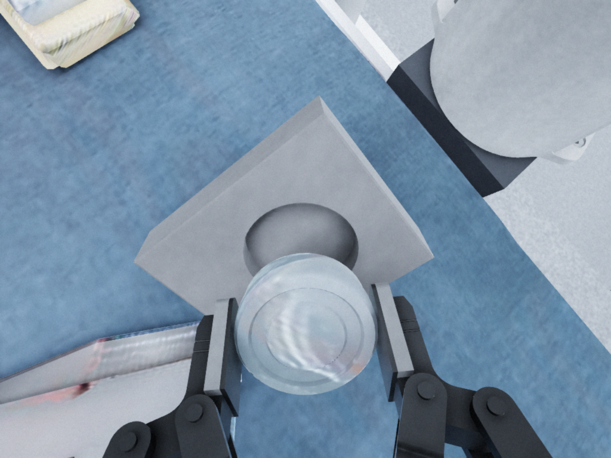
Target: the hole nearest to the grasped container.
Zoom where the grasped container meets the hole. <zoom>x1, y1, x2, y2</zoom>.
<zoom>150, 120, 400, 370</zoom>
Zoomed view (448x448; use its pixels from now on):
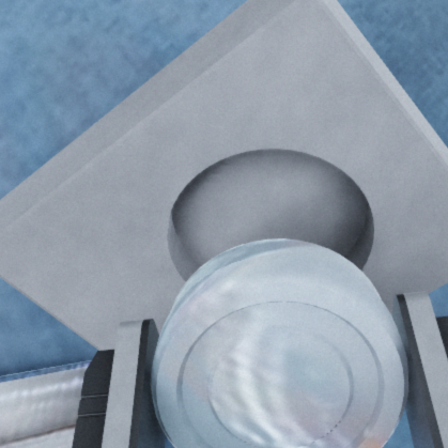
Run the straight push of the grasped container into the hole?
No. Swing the grasped container's back end 14° to the far side, pivoting on its leading end. Then push it straight in.
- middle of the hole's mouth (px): [271, 239]
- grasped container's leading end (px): [277, 336]
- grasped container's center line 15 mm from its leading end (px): [279, 374]
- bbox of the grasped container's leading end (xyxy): [169, 236, 385, 427]
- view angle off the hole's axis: 37°
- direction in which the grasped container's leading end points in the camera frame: [-0.03, -0.33, 0.94]
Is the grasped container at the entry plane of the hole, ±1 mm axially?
no
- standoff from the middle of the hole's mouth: 37.2 mm
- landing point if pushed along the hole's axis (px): [272, 240]
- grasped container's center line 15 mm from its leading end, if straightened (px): [280, 387]
